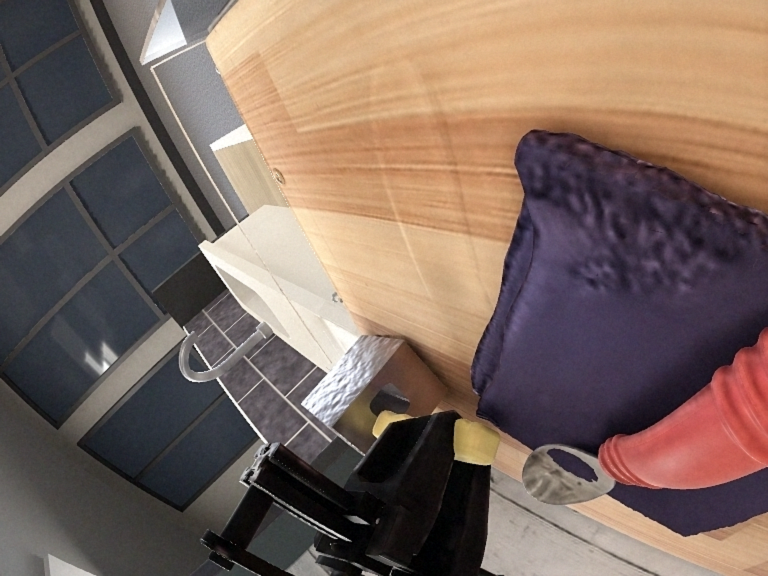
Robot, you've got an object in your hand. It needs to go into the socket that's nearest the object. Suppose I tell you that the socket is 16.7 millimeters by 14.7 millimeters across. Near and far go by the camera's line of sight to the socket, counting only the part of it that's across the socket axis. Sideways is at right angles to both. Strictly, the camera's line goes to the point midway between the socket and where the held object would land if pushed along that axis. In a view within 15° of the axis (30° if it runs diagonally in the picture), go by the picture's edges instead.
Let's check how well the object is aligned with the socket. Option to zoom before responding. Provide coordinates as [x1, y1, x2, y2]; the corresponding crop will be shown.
[300, 330, 460, 490]
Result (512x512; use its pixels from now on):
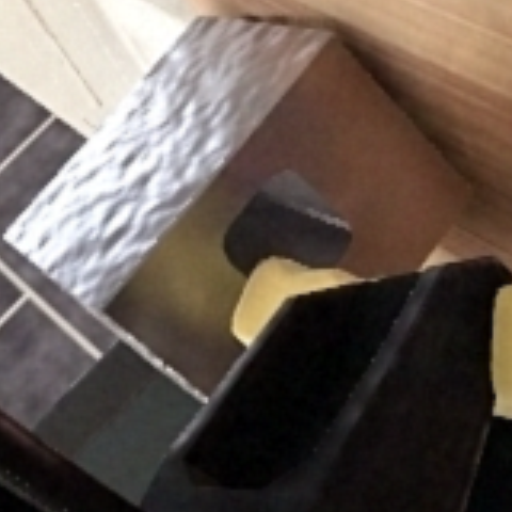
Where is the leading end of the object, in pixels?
(277, 310)
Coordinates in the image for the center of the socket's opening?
(288, 241)
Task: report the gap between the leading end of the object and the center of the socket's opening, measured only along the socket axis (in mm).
3 mm
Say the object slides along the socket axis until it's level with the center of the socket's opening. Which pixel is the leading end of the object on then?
(265, 304)
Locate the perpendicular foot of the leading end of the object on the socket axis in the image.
(301, 246)
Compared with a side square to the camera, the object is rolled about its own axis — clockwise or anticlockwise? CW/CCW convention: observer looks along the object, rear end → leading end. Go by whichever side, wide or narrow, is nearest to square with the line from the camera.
clockwise
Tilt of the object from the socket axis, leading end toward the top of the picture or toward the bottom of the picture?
down
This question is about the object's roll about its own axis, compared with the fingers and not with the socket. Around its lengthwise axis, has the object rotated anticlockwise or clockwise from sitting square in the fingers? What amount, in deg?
anticlockwise, 13.7 degrees
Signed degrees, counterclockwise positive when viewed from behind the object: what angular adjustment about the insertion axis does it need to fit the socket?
-15.2
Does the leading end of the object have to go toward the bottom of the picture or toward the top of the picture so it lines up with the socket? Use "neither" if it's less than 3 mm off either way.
up
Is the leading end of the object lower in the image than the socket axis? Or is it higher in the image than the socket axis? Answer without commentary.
lower
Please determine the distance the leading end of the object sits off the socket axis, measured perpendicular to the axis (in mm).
9 mm
